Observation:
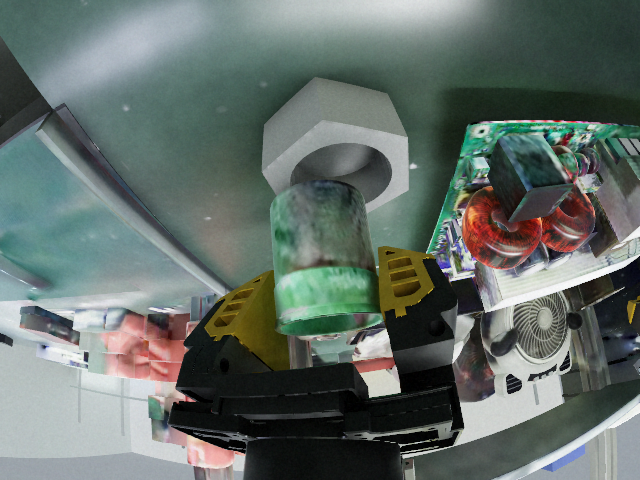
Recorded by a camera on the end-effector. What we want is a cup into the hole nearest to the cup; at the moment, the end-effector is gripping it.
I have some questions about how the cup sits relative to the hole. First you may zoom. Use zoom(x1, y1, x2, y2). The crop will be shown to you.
zoom(200, 50, 510, 360)
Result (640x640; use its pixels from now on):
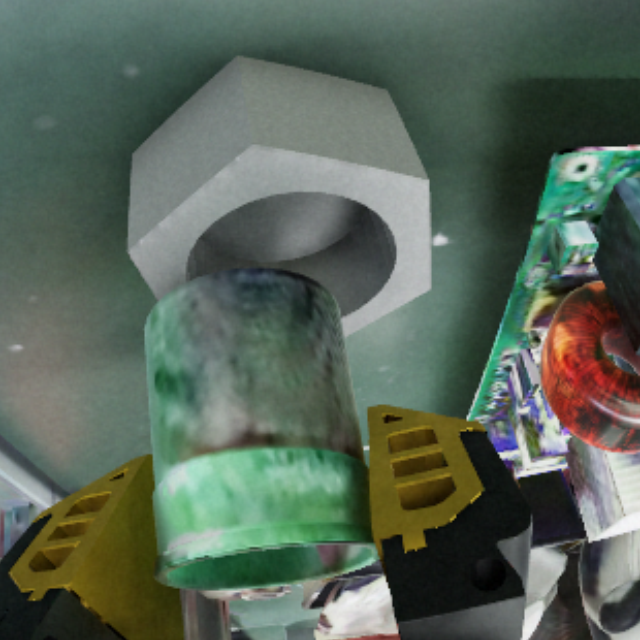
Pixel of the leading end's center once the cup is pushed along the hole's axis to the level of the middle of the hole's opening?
(241, 311)
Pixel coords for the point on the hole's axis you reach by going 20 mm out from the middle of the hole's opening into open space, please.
(303, 329)
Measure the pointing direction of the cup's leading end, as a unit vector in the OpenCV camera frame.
[-0.10, -0.88, 0.46]
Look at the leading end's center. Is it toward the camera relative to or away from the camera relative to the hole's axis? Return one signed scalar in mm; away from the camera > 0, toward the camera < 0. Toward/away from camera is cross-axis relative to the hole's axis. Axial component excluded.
+15.1
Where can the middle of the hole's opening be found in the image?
(292, 271)
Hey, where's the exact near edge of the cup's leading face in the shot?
(229, 264)
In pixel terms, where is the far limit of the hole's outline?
(297, 331)
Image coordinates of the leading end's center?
(242, 326)
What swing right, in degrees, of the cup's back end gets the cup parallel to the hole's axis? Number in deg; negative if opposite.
0
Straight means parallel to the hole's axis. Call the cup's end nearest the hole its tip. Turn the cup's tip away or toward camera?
away
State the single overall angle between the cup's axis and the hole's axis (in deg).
2
